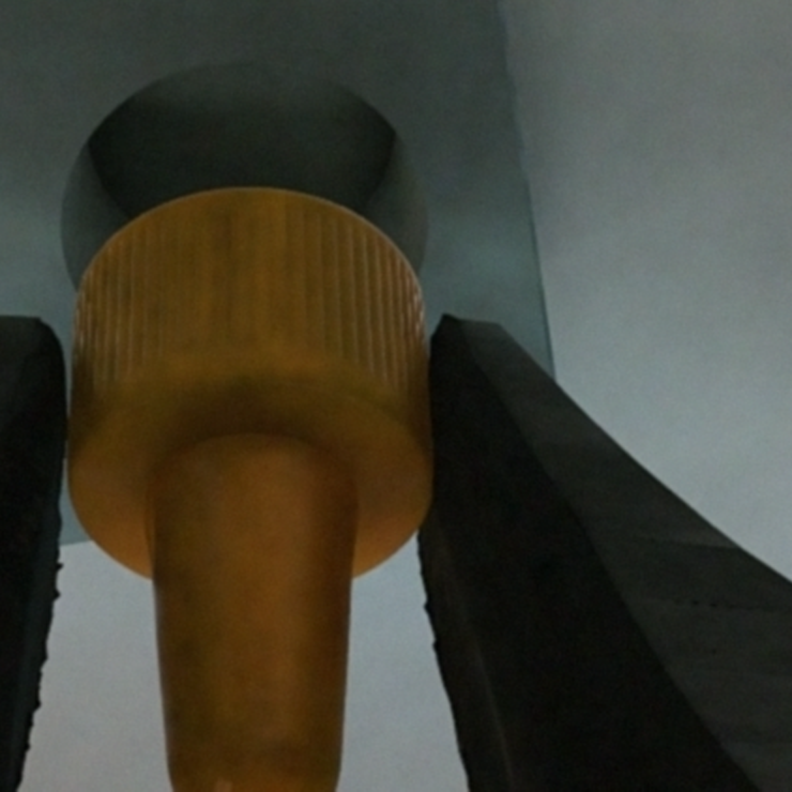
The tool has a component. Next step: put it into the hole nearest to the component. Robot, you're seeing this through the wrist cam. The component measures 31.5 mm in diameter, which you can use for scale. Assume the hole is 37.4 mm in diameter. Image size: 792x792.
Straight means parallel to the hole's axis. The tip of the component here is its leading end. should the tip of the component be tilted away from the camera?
yes
